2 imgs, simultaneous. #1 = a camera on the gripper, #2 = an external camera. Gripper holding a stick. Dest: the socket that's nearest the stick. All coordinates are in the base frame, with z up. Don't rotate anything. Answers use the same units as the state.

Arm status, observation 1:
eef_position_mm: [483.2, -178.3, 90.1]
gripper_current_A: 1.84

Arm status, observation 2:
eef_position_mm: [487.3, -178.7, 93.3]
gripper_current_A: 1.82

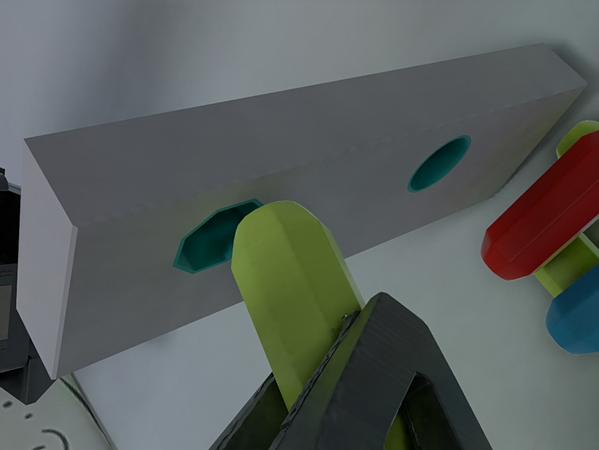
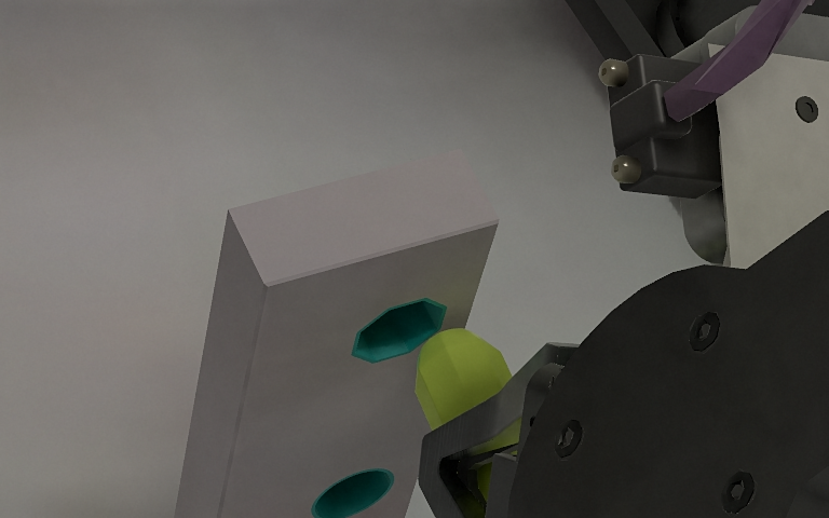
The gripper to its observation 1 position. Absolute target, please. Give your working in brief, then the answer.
Now at [487.3, -178.7, 93.3]
Move by [-4.1, 0.4, -3.2]
x: 487.3 - 4.1 = 483.2
y: -178.7 + 0.4 = -178.3
z: 93.3 - 3.2 = 90.1
=> [483.2, -178.3, 90.1]
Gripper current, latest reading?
1.82 A
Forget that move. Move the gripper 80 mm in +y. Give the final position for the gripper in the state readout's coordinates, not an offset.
[487.3, -98.7, 93.3]
